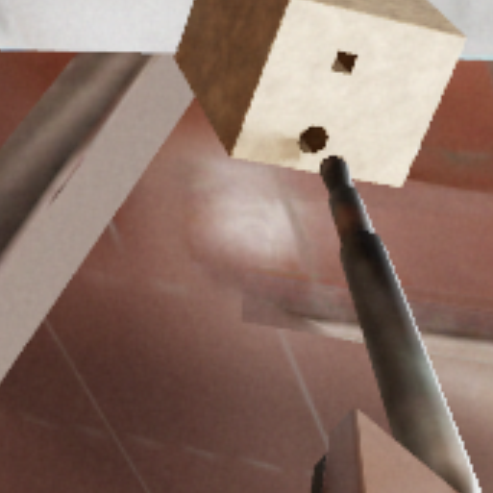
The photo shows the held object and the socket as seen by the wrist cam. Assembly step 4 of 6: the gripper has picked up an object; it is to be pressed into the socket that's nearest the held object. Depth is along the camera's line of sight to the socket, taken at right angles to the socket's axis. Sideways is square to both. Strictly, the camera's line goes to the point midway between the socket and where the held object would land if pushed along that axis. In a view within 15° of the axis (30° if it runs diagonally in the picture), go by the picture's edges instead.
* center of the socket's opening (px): (313, 139)
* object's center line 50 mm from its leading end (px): (364, 258)
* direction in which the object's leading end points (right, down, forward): [-0.05, -0.31, 0.95]
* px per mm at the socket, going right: 4.4
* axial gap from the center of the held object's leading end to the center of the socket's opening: 10.6 mm
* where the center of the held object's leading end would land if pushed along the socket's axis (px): (317, 144)

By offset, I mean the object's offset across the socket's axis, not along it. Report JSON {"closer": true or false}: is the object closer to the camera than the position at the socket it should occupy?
{"closer": false}

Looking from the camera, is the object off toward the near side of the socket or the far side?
Far side

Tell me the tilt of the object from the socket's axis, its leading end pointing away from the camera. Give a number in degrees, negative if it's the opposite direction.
17

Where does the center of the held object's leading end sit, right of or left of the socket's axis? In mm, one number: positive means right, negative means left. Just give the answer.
0.1
